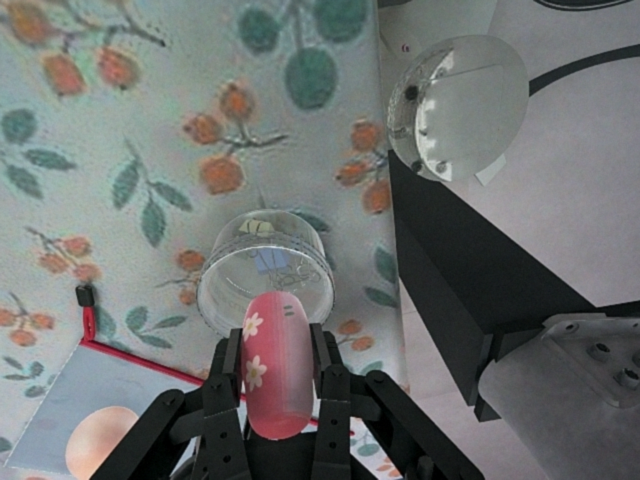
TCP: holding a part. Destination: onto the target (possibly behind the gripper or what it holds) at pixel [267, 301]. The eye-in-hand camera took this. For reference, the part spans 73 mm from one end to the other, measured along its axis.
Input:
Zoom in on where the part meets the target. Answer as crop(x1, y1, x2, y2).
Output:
crop(40, 110, 410, 480)
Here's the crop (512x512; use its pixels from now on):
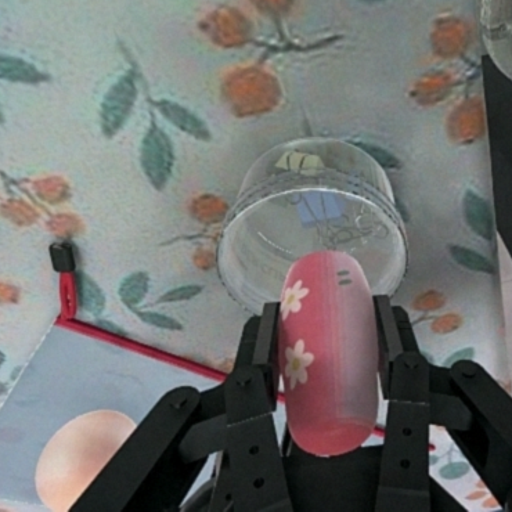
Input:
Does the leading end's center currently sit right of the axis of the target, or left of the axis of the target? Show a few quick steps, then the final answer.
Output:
Leading end at x=324, y=273, target at x=314, y=264
Gap along the axis ≈ 13.1 mm
Pushed straight on, it lands at x=325, y=255
Its miss has a component of 10.2 px right
Scale that way ≈ 2.06 px/mm
Offset = 10.2 / 2.06 = 5.0 mm
Answer: right
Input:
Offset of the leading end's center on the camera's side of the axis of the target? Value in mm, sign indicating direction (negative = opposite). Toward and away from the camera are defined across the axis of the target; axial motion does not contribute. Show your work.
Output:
Leading end at x=324, y=273, target at x=314, y=264
Gap along the axis ≈ 13.1 mm
Pushed straight on, it lands at x=325, y=255
Its miss has a component of 9.8 px toward the camera
Scale that way ≈ 1.56 px/mm
Offset = 9.8 / 1.56 = 6.3 mm
Answer: 6.3
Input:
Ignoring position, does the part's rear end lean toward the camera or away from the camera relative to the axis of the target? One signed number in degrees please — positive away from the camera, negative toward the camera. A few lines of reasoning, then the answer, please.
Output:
Leading end at x=324, y=273
50 mm back along its center line: x=331, y=382
If it were straight, that would be at x=322, y=369
The difference has a component of 15.5 px away from the camera
At about 1.71 px/mm, that's 15.5 / 1.71 = 9.1 mm
Its rear end leans asin(9.1 / 50) = 10° that way, so its leading end points toward the camera
Answer: 10
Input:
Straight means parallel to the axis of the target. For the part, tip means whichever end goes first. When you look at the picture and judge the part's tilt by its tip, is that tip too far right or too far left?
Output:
The tip is too far left.
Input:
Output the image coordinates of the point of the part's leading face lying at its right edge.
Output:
x=361, y=271
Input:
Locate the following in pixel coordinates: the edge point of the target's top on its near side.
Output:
x=317, y=183
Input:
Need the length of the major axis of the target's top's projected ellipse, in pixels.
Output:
194
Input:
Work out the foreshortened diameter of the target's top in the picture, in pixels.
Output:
146
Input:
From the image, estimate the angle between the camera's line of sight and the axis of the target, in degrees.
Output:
42
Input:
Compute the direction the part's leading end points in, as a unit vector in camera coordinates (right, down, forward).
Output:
[-0.16, -0.66, 0.74]
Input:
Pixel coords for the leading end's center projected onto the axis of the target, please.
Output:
x=313, y=283
